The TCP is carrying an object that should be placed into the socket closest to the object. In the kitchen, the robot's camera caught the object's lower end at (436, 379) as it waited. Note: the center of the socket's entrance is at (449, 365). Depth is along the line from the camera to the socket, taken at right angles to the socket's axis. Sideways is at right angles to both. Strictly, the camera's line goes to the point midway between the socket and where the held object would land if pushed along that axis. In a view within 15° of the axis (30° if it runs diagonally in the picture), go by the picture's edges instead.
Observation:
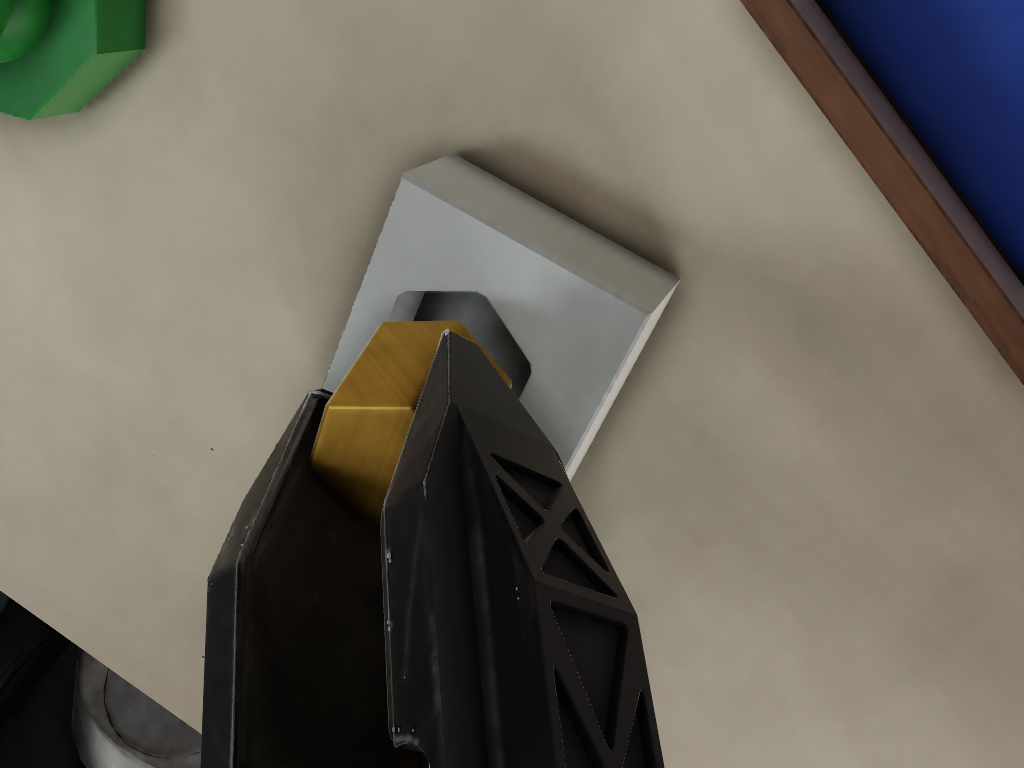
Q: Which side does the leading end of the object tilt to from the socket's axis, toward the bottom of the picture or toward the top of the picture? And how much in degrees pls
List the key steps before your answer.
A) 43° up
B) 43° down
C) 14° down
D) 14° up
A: Leading end at (436, 379)
20 mm back along its center line: (387, 469)
If it were straight, that would be at (370, 433)
The difference has a component of 38.2 px toward the bottom of the picture
At about 8.01 px/mm, that's 38.2 / 8.01 = 4.8 mm
Its rear end leans asin(4.8 / 20) = 14° that way, so its leading end points toward the top of the picture
Final answer: D
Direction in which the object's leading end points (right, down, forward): [0.26, -0.57, 0.78]
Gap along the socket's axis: 4.8 mm
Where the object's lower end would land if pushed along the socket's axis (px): (450, 367)
